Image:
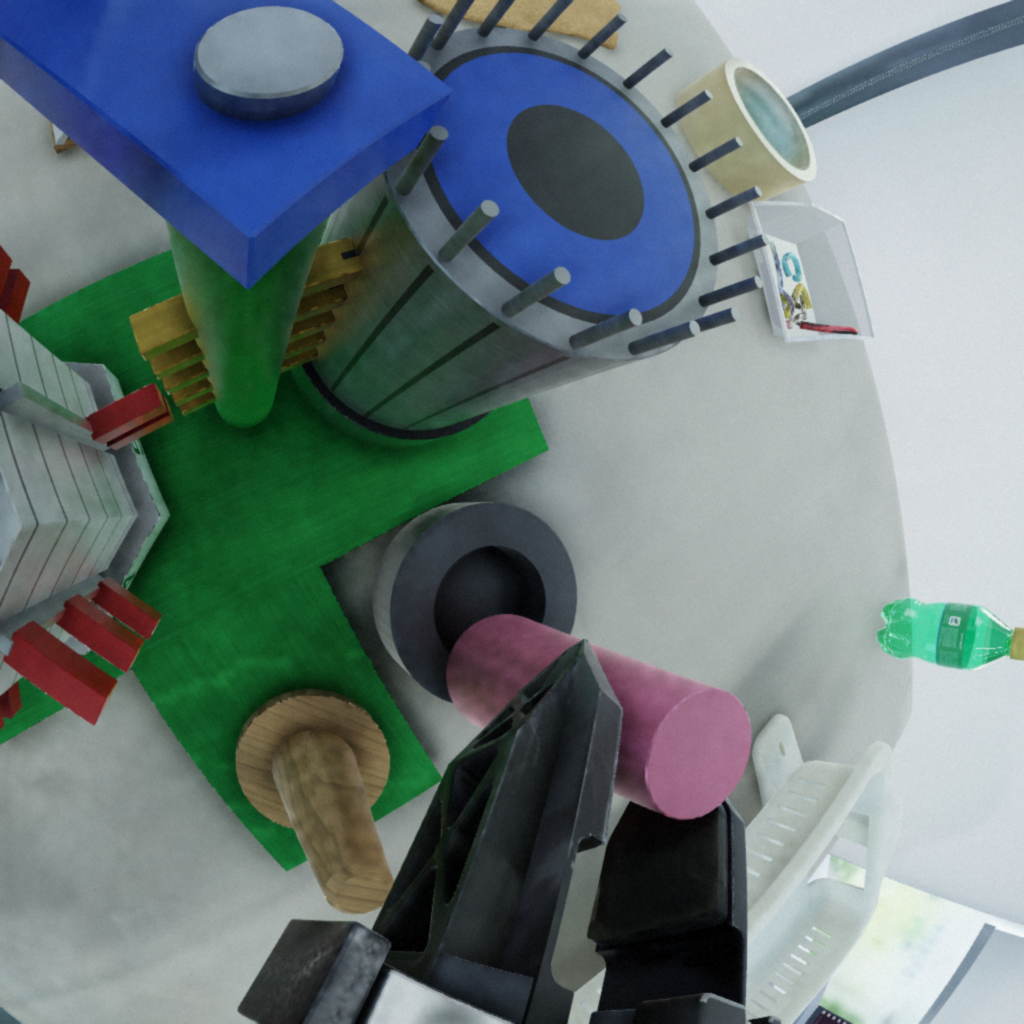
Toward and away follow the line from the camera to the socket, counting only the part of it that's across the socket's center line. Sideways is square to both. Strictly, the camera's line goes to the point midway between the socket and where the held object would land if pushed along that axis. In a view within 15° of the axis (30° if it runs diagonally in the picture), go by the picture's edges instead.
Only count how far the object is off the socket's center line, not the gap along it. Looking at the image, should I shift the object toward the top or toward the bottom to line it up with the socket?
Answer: Shift it toward the top of the image.

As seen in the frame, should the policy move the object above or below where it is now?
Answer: Above

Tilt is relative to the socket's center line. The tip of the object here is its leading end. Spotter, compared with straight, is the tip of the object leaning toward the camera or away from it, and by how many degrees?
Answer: Away from the camera, 12°

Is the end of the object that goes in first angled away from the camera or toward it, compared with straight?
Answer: away

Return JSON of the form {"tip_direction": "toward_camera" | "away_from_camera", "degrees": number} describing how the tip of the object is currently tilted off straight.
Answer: {"tip_direction": "away_from_camera", "degrees": 12}

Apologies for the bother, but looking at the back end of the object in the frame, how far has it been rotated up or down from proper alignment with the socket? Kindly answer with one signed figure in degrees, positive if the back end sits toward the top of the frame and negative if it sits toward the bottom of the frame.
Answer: +3°

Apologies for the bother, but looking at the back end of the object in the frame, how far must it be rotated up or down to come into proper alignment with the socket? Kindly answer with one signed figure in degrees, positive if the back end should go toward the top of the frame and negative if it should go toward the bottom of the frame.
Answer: -3°

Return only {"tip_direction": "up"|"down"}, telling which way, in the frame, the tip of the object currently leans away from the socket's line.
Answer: {"tip_direction": "down"}
